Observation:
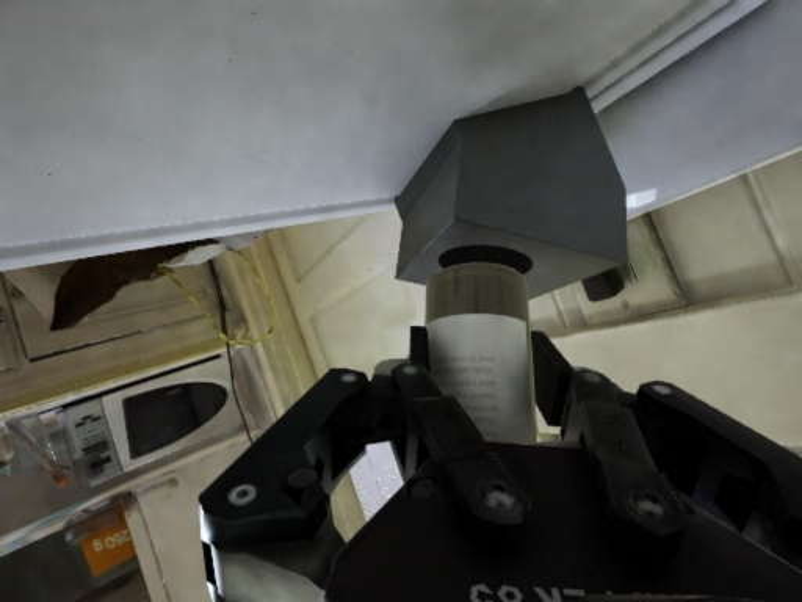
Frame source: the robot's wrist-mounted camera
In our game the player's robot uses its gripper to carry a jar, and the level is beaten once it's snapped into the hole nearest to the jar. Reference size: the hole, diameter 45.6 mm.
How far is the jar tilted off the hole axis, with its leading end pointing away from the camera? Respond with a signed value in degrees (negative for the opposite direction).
5

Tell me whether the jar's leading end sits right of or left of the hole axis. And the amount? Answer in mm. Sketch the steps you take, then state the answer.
Leading end at [475, 282], hole at [484, 264]
Gap along the axis ≈ 16.1 mm
Pushed straight in, it lands at [478, 248]
Its miss has a component of 7.3 px left
Scale that way ≈ 2.16 px/mm
Offset = 7.3 / 2.16 = 3.4 mm
Answer: Left, 3.4 mm

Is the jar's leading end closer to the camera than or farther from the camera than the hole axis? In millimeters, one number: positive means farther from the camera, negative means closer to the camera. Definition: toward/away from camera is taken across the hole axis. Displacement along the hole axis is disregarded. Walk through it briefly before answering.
Leading end at [475, 282], hole at [484, 264]
Gap along the axis ≈ 16.1 mm
Pushed straight in, it lands at [478, 248]
Its miss has a component of 15.4 px closer to the camera
Scale that way ≈ 0.82 px/mm
Offset = 15.4 / 0.82 = 18.8 mm
Answer: -18.8

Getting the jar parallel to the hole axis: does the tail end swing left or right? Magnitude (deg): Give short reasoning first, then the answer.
Leading end at [475, 282]
50 mm back along its center line: [477, 398]
If it were straight, that would be at [466, 398]
The difference has a component of 11.2 px right
At about 2.54 px/mm, that's 11.2 / 2.54 = 4.4 mm
Its tail end leans asin(4.4 / 50) = 5° that way, so its leading end points left
Answer: Left, 5°
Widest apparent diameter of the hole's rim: 94 px
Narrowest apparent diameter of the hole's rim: 34 px
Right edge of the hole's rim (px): [532, 266]
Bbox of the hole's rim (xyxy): [438, 245, 532, 279]
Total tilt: 7°
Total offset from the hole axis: 19.2 mm
